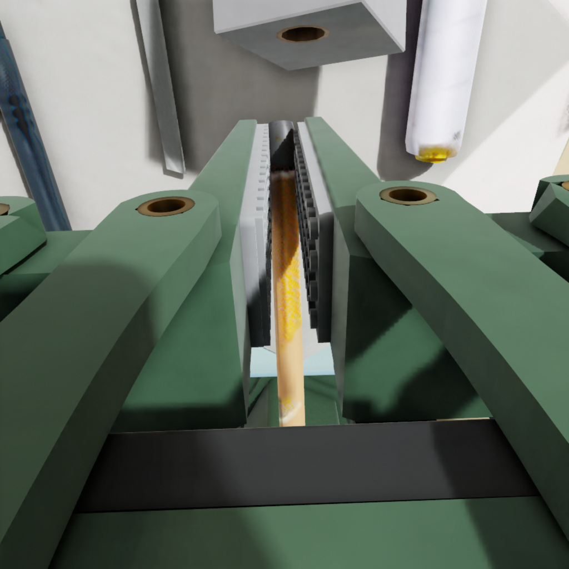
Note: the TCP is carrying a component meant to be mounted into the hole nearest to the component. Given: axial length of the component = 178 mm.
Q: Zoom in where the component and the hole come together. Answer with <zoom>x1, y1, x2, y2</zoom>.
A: <zoom>140, 0, 440, 300</zoom>
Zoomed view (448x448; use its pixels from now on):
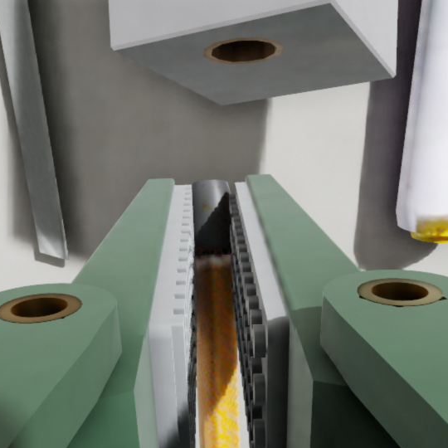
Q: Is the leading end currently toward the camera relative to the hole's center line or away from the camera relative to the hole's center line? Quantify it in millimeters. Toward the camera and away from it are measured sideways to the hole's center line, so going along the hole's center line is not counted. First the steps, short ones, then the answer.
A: Leading end at (209, 182), hole at (243, 51)
Gap along the axis ≈ 20.9 mm
Pushed straight in, it lands at (206, 57)
Its miss has a component of 4.5 px away from the camera
Scale that way ≈ 1.96 px/mm
Offset = 4.5 / 1.96 = 2.3 mm
=> Away, 2.3 mm
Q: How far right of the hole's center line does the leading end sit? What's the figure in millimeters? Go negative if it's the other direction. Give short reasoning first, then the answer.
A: Leading end at (209, 182), hole at (243, 51)
Gap along the axis ≈ 20.9 mm
Pushed straight in, it lands at (206, 57)
Its miss has a component of 37.3 px left
Scale that way ≈ 5.74 px/mm
Offset = 37.3 / 5.74 = 6.5 mm
=> -6.5
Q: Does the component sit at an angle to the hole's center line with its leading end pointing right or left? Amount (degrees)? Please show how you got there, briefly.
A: Leading end at (209, 182)
30 mm back along its center line: (216, 347)
If it were straight, that would be at (213, 347)
The difference has a component of 2.2 px right
At about 5.22 px/mm, that's 2.2 / 5.22 = 0.4 mm
Its tail end leans asin(0.4 / 30) = 1° that way, so its leading end points left
=> Left, 1 degree
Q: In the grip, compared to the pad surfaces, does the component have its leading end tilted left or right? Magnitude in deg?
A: 0 degrees
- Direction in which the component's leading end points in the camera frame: [-0.04, -0.98, -0.19]
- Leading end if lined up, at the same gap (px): (245, 179)
